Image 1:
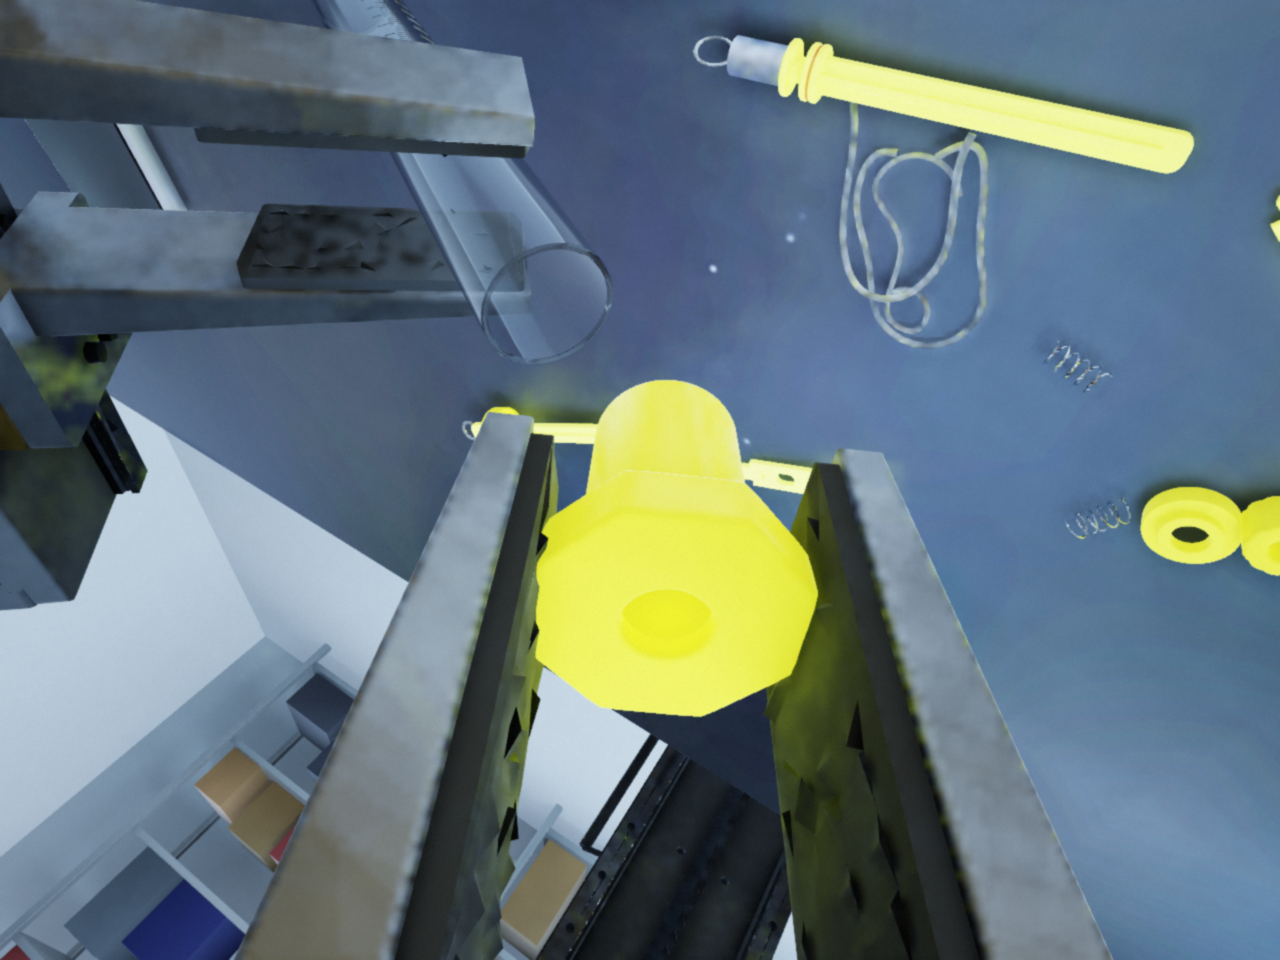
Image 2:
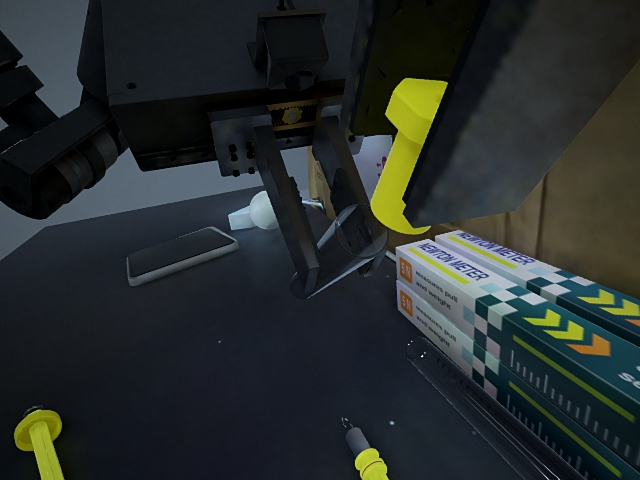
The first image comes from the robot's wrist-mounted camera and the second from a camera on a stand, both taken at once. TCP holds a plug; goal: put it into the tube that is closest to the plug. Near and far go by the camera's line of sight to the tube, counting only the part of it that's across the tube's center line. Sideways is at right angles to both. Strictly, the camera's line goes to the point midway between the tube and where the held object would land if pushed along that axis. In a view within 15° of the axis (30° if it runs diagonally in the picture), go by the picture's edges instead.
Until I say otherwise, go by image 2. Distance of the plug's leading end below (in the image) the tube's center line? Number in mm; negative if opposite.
3
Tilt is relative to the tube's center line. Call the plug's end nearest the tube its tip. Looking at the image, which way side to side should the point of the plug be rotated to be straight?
Right
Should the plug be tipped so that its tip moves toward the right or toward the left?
Its tip should move toward the right.
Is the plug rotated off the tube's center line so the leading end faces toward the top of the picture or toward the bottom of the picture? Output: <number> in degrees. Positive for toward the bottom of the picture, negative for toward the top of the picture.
30
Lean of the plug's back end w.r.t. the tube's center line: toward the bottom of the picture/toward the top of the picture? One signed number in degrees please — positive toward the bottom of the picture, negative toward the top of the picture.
-30
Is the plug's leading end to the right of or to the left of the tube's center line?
right
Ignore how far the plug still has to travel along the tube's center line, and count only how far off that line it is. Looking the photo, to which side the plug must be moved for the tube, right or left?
Left
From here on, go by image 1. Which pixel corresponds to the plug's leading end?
[665, 441]
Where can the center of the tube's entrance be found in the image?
[550, 309]
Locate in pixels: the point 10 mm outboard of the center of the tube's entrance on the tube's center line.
[577, 352]
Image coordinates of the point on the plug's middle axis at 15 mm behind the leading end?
[666, 523]
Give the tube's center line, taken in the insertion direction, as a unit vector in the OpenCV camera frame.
[-0.42, -0.69, 0.59]
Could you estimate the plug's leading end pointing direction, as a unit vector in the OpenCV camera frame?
[0.03, -0.57, 0.82]
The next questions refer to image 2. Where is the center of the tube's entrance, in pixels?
[362, 230]
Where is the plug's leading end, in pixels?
[400, 212]
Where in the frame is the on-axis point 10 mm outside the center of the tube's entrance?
[372, 221]
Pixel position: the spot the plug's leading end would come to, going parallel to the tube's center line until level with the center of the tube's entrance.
[366, 240]
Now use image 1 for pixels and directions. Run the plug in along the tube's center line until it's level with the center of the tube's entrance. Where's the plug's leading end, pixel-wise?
[573, 304]
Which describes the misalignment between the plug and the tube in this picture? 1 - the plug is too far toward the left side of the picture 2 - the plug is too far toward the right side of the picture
2
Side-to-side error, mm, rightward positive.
3 mm
